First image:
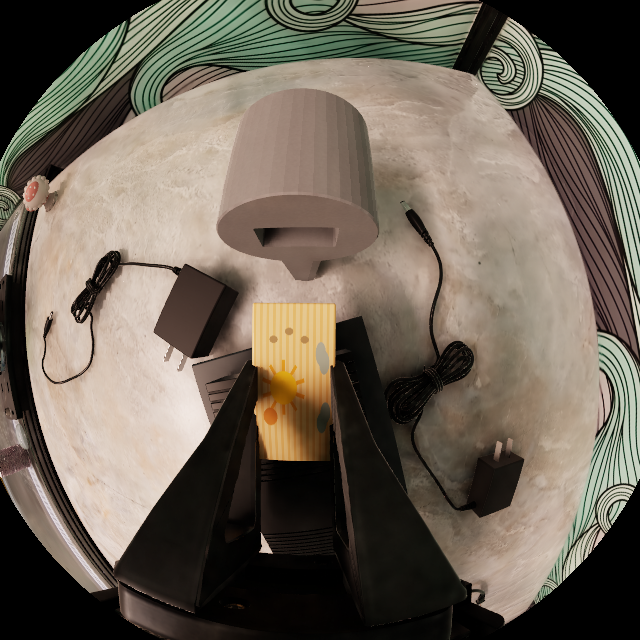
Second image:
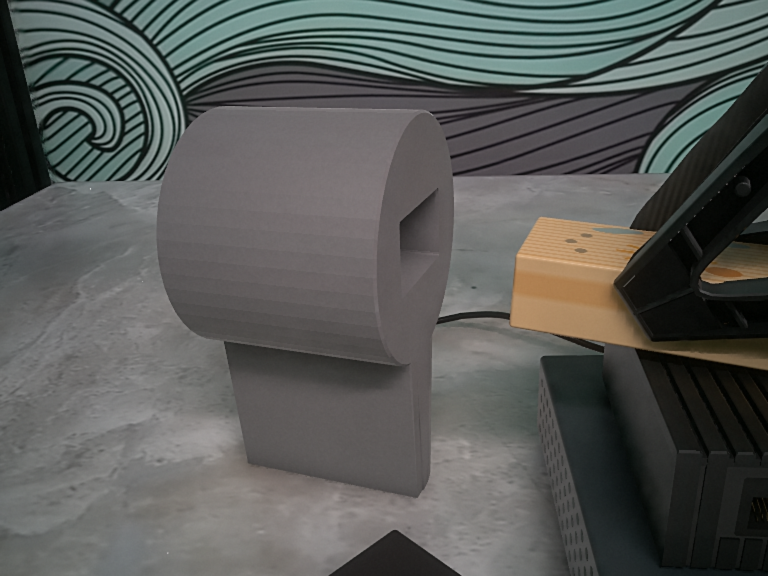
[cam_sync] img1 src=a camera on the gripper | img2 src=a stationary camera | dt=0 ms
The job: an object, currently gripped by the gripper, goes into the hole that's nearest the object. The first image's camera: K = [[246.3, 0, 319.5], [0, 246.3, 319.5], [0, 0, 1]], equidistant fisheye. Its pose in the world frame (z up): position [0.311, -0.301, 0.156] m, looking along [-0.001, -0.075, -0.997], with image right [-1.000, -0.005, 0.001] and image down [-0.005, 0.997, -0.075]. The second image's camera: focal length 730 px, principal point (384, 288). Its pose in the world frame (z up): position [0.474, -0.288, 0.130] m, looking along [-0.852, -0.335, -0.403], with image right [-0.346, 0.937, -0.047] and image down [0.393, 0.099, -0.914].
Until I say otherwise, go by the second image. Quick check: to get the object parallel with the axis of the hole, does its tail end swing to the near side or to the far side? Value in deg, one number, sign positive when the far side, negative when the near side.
-1
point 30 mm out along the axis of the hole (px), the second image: (550, 250)
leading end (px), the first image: (295, 304)
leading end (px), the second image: (524, 268)
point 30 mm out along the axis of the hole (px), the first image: (295, 318)
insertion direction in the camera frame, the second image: [-0.94, -0.10, 0.33]

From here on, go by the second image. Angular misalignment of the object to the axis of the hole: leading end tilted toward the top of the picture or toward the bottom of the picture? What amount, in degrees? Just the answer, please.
up, 3°

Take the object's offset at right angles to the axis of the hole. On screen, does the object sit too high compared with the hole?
No

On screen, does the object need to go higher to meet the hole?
Yes
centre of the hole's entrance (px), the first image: (297, 237)
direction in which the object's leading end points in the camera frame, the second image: [-0.94, -0.15, 0.32]
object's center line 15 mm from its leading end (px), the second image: (592, 278)
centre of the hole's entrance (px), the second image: (421, 240)
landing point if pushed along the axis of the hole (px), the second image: (420, 259)
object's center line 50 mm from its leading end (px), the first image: (295, 433)
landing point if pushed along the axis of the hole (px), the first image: (297, 242)
